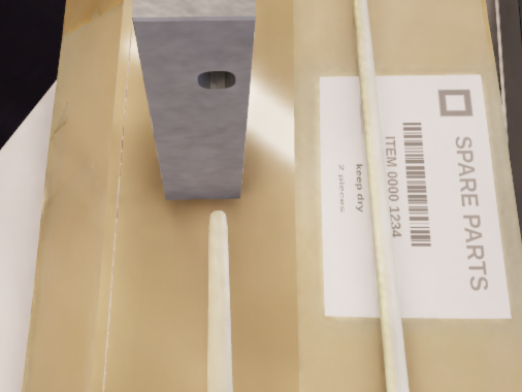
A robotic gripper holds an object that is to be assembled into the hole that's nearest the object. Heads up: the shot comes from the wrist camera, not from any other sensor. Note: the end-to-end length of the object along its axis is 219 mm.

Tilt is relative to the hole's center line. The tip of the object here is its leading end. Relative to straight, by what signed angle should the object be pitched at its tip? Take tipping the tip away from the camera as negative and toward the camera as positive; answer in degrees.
+15°
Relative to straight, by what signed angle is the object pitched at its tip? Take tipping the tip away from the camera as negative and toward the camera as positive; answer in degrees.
-15°
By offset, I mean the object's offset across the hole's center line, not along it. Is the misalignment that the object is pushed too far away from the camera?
Yes
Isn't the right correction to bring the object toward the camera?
Yes
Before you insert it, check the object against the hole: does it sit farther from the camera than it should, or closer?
Farther
